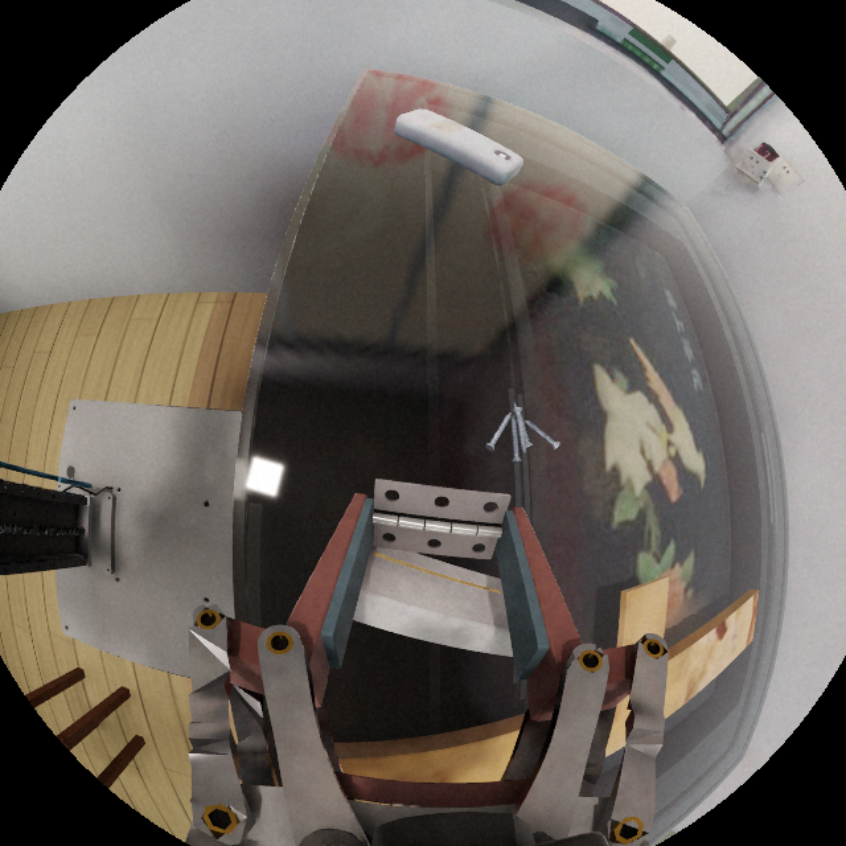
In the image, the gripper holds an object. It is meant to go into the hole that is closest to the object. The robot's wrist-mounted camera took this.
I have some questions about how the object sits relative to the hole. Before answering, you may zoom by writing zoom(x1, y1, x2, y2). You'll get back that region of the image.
zoom(290, 400, 540, 650)
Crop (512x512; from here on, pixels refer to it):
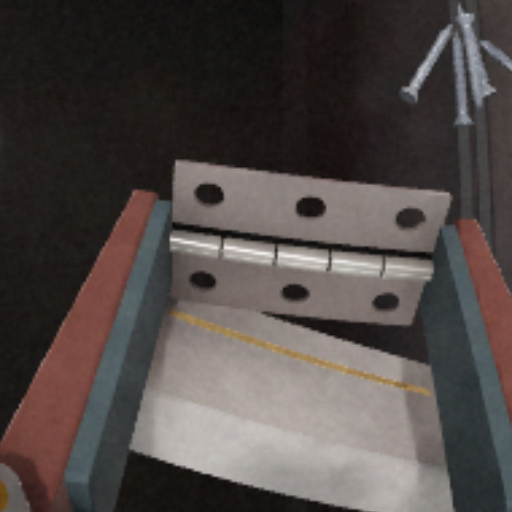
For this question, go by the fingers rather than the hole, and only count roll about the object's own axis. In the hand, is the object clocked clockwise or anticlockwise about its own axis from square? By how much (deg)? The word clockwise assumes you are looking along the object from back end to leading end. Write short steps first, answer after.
Across its leading end, its midline runs from (169, 296) to (410, 324)
Square in the fingers, that would run from (169, 297) to (410, 323)
So it's rolled about 1° clockwise
Final answer: 1 degree clockwise
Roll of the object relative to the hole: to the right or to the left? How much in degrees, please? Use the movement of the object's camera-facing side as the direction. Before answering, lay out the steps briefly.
Across its leading end, its midline runs from (169, 296) to (410, 324)
Matched to the hole, that would run from (168, 300) to (410, 320)
So it's rolled about 3° to the left
Final answer: 3 degrees left
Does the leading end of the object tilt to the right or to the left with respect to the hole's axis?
right
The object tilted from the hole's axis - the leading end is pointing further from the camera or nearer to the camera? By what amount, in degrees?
16 degrees further
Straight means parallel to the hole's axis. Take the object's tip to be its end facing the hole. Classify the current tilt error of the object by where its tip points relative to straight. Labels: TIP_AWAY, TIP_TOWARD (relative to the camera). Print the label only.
TIP_AWAY
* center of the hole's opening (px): (307, 358)
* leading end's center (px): (291, 313)
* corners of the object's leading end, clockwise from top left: (170, 294), (410, 322), (411, 326), (169, 298)
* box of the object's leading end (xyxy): [169, 294, 411, 326]
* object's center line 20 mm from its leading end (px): (305, 237)
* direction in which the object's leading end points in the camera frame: [-0.11, 0.91, 0.39]
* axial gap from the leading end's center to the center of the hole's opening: 8.7 mm
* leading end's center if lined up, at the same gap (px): (326, 328)
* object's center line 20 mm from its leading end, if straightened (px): (336, 234)
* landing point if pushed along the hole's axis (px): (273, 344)
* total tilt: 20 degrees
